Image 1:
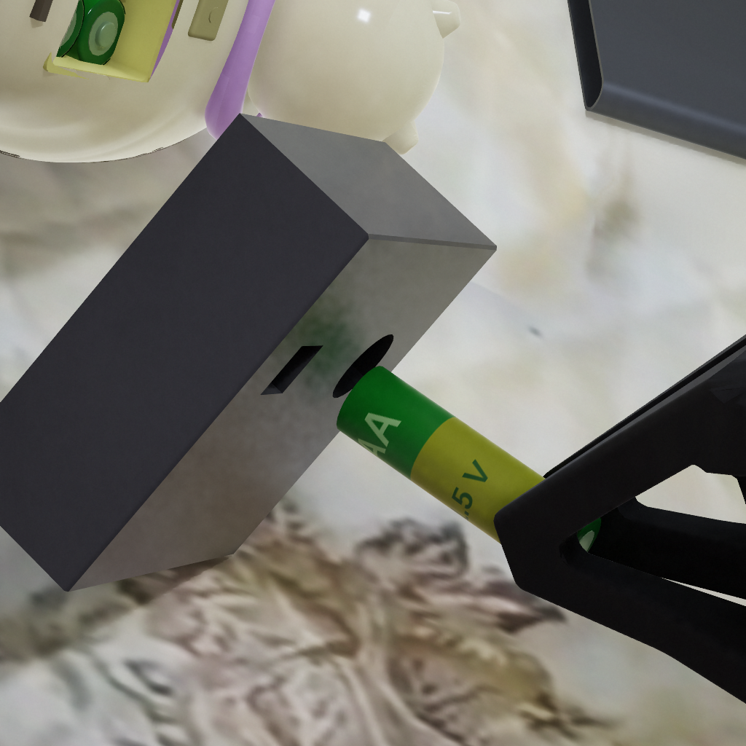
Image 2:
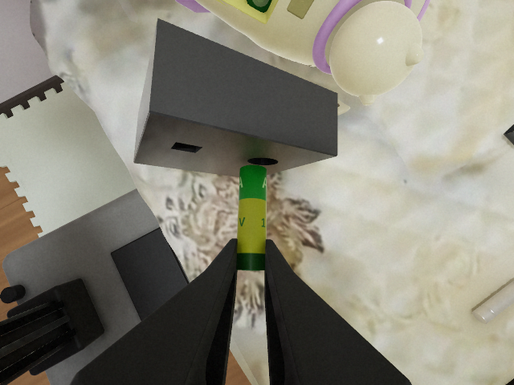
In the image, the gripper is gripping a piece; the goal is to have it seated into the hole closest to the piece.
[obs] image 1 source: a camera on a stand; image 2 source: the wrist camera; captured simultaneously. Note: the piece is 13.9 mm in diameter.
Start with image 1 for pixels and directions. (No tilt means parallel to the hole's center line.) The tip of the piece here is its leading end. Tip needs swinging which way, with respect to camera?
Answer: Toward the camera.
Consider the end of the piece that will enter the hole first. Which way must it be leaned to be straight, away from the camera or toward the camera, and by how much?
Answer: Toward the camera, 7°
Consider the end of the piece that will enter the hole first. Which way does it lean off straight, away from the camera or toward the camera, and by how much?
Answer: Away from the camera, 7°
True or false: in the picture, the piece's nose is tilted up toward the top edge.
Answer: False
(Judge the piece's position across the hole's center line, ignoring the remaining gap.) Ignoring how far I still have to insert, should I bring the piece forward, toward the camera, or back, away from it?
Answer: I should bring it back.
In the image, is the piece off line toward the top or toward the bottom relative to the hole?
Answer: Toward the bottom
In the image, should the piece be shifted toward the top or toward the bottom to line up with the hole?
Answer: Toward the top
